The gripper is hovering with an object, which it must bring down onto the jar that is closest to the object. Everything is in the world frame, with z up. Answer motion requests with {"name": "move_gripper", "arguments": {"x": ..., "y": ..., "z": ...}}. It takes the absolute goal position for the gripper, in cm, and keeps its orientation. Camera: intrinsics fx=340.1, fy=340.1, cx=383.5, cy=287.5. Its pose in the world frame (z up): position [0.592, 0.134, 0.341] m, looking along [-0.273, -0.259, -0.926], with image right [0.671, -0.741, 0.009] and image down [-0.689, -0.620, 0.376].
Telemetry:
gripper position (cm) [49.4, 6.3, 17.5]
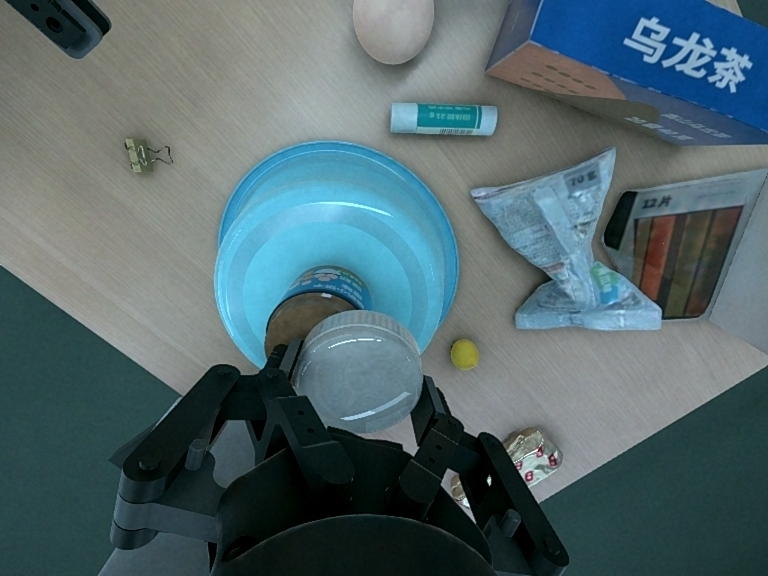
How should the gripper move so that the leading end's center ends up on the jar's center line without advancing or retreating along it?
{"name": "move_gripper", "arguments": {"x": 47.7, "y": 8.5, "z": 17.5}}
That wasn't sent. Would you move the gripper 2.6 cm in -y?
{"name": "move_gripper", "arguments": {"x": 49.4, "y": 3.7, "z": 17.5}}
